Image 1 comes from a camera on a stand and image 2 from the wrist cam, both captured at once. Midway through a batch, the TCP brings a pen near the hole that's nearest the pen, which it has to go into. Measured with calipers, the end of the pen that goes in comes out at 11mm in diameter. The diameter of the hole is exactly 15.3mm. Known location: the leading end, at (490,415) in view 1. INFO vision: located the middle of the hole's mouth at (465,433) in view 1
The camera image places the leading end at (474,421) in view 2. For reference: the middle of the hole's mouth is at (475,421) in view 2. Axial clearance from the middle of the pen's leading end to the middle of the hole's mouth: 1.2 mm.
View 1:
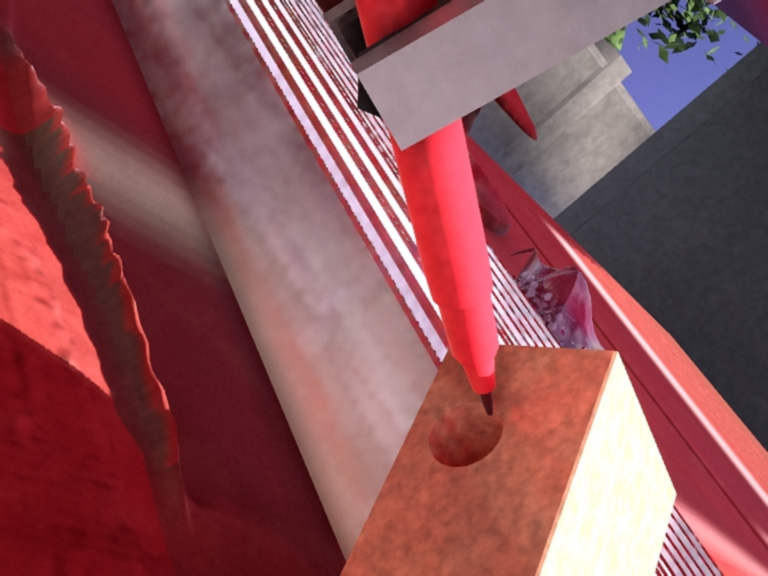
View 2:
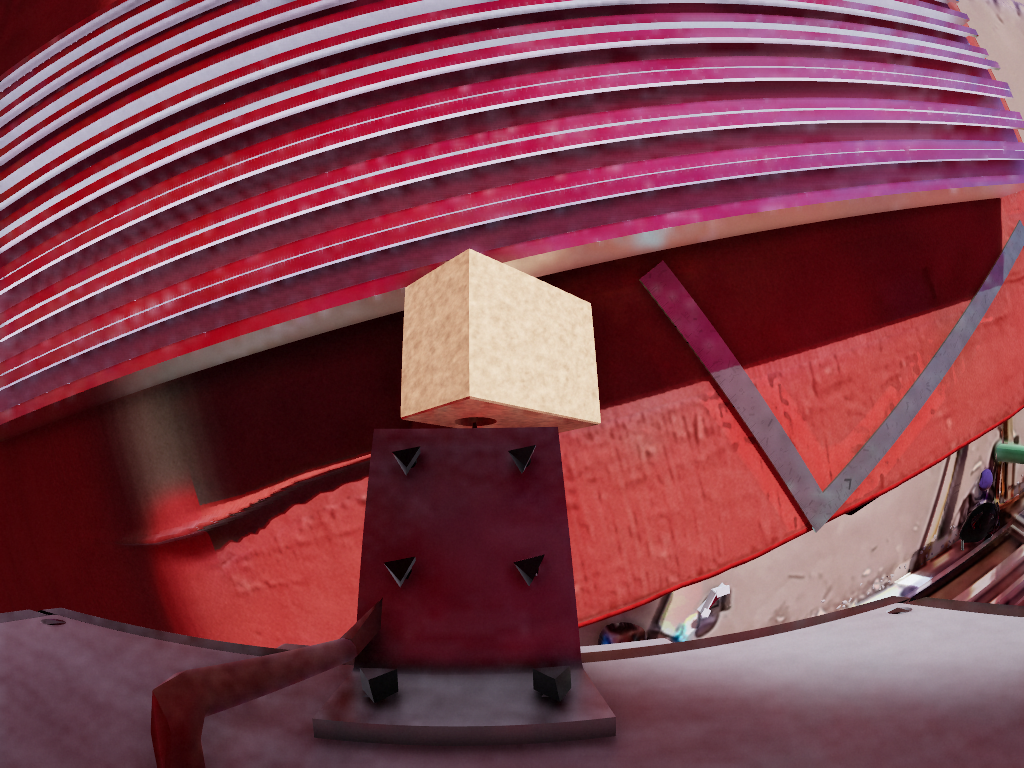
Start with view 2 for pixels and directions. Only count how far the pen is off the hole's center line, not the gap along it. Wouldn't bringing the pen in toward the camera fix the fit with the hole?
No
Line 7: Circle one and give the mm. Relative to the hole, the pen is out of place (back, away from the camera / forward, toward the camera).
Forward, toward the camera, 6 mm
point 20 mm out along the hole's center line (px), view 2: (476,478)
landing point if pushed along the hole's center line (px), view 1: (492,418)
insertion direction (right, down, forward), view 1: [0.41, 0.68, 0.60]
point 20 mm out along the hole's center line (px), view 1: (425,368)
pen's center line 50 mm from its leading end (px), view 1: (442,200)
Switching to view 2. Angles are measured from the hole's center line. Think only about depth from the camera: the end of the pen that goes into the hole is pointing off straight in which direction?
Away from the camera
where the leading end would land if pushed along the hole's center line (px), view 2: (474,418)
